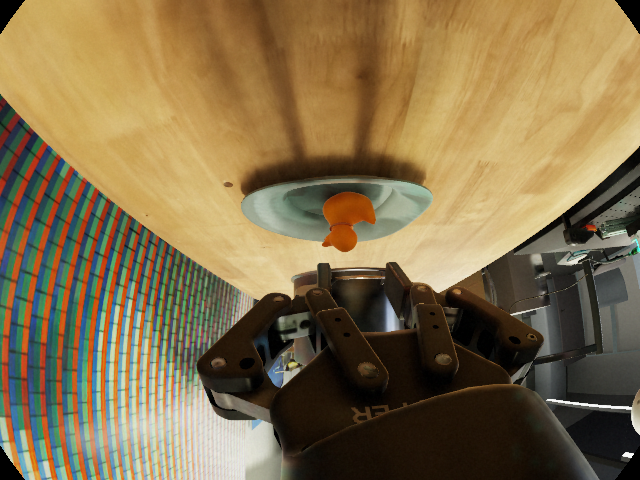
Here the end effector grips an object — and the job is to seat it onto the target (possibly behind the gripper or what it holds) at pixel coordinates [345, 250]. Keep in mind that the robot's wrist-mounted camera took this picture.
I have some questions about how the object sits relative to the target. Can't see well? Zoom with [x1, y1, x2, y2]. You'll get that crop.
[240, 170, 410, 340]
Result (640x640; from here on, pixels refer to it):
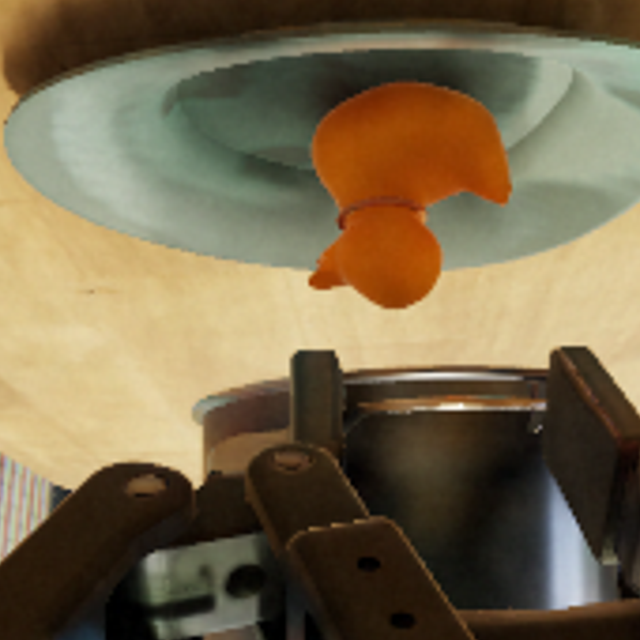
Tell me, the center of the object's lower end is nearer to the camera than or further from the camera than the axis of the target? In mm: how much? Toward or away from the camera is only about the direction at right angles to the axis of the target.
Hard to tell from this view: probably between 4.0 mm nearer and 7.0 mm further. A closer look or another angle would help.
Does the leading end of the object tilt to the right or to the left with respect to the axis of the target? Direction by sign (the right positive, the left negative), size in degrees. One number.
+1
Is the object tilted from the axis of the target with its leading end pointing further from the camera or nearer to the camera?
nearer
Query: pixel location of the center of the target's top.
(395, 301)
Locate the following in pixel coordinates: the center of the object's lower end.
(404, 408)
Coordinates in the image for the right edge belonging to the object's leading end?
(615, 396)
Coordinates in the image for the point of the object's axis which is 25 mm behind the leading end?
(408, 519)
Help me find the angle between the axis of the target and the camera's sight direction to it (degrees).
70°
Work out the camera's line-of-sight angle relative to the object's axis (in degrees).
80°
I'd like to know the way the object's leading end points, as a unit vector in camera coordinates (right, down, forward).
[-0.02, -0.95, 0.31]
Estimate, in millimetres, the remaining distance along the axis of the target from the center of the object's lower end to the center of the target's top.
25.7 mm
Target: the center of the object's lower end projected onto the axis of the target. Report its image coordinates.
(401, 408)
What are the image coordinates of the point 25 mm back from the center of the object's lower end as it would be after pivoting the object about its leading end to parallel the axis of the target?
(409, 518)
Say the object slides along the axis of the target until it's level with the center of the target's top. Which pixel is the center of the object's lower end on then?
(398, 301)
